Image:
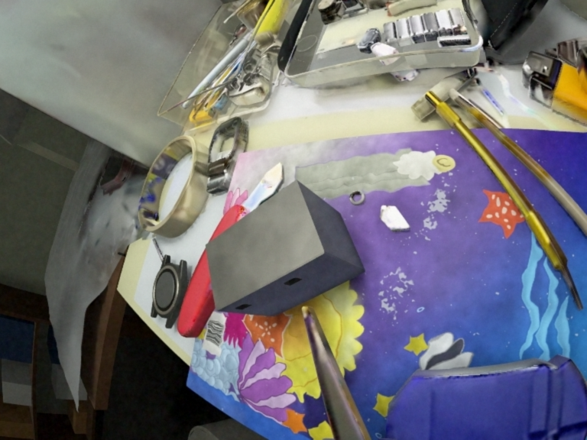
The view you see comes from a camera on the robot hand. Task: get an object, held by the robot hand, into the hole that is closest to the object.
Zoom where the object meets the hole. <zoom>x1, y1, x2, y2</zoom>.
<zoom>230, 210, 420, 400</zoom>
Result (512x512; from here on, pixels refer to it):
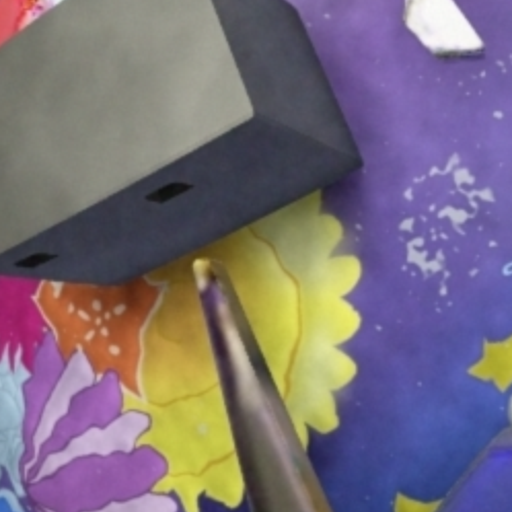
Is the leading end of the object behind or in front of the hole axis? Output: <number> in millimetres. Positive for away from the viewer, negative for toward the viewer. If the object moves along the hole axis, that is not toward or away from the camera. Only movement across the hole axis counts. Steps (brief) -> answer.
Leading end at x=204, y=259, hole at x=167, y=192
Gap along the axis ≈ 11.0 mm
Pushed straight in, it lands at x=177, y=175
Its miss has a component of 12.8 px toward the viewer
Scale that way ≈ 2.79 px/mm
Offset = 12.8 / 2.79 = 4.6 mm
Answer: -4.6
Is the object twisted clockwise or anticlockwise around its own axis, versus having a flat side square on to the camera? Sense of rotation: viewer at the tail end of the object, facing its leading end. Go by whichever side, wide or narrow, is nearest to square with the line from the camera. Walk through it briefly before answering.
Across its leading end, its midline runs from x=195, y=264 to x=212, y=253
Square to the camera, that would run from x=193, y=262 to x=215, y=255
So it's rolled about 30° anticlockwise
Answer: anticlockwise
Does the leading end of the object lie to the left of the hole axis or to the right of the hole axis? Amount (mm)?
1.8 mm right
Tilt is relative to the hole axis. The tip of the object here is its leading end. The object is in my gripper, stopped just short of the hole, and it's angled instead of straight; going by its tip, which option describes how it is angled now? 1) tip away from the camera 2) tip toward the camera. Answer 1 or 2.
1
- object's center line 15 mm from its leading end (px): x=244, y=375
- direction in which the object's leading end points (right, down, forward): [-0.27, -0.69, 0.67]
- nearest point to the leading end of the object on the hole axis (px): x=192, y=272
